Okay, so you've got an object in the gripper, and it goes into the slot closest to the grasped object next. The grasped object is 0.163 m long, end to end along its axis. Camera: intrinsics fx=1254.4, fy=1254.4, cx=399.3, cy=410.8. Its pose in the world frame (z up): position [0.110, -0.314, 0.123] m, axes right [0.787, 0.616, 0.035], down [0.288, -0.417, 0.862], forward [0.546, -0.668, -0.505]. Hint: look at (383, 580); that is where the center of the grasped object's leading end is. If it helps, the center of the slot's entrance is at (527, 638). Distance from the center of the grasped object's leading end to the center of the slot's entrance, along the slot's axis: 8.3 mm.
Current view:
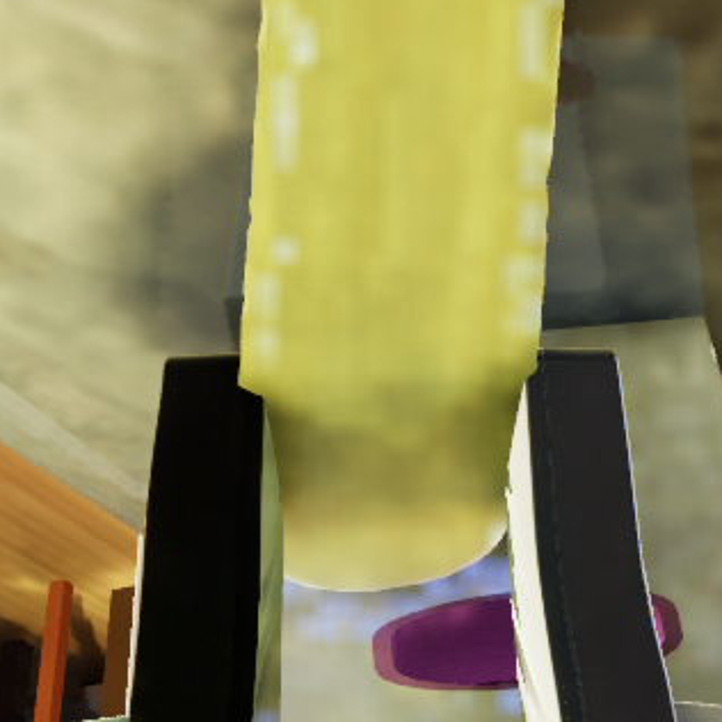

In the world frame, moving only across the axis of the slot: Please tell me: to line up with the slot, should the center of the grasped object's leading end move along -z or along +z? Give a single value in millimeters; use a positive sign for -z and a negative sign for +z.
-3
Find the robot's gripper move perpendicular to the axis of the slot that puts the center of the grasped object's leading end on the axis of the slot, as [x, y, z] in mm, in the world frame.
[11.4, 8.8, 3.3]
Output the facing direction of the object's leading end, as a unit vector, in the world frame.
[0.62, -0.78, -0.02]
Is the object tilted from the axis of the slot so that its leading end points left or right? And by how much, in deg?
1° right
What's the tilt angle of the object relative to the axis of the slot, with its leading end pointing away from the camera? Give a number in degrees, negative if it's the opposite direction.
1
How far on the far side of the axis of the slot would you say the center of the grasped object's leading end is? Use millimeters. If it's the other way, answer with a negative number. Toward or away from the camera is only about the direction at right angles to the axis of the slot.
1
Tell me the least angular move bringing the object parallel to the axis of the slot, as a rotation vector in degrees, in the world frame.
[-1, -1, -1]
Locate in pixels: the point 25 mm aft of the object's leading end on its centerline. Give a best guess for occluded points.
(377, 461)
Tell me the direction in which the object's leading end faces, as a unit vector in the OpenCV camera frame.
[0.01, 0.49, 0.87]
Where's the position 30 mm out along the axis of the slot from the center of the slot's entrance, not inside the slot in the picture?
(563, 507)
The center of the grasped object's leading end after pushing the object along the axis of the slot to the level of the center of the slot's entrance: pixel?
(384, 611)
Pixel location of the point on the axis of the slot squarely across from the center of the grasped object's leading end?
(536, 607)
